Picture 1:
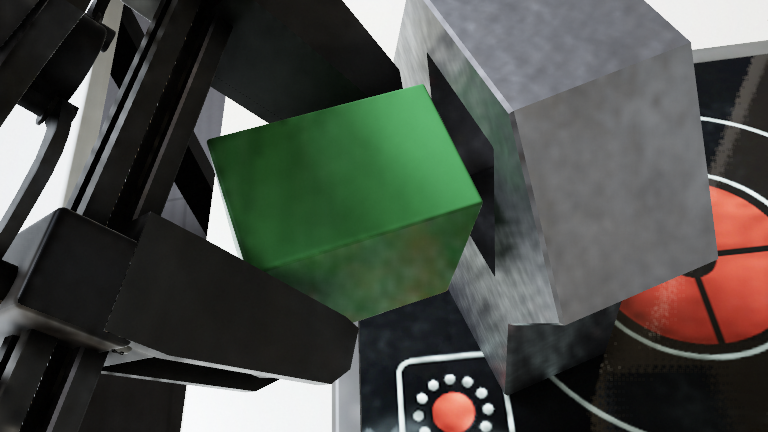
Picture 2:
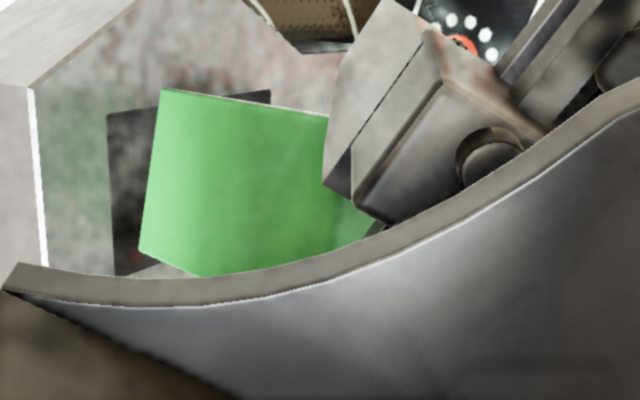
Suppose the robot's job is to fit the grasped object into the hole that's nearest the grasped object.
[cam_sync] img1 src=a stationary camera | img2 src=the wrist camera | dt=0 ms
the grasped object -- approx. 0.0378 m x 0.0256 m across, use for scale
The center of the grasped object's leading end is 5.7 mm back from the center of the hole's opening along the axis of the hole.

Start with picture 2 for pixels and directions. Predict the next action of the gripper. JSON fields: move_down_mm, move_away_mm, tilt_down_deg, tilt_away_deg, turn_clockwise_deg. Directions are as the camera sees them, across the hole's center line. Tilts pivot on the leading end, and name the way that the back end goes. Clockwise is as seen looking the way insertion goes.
{"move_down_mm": 1.5, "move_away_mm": -3.6, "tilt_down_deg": -2, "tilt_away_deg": 8, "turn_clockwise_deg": -12}
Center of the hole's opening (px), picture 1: (462, 170)
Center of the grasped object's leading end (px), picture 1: (437, 195)
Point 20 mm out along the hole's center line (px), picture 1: (364, 209)
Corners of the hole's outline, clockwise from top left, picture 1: (426, 51), (493, 147), (495, 277), (441, 186)
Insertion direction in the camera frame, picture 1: [0.92, -0.37, 0.12]
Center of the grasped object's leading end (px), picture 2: (240, 175)
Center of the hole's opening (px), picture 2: (199, 175)
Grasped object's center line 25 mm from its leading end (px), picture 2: (349, 206)
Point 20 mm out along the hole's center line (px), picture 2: (292, 196)
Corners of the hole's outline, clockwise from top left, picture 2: (105, 114), (270, 88), (270, 221), (114, 280)
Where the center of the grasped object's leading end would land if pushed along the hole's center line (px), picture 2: (215, 170)
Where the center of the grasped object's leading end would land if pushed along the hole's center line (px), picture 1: (464, 184)
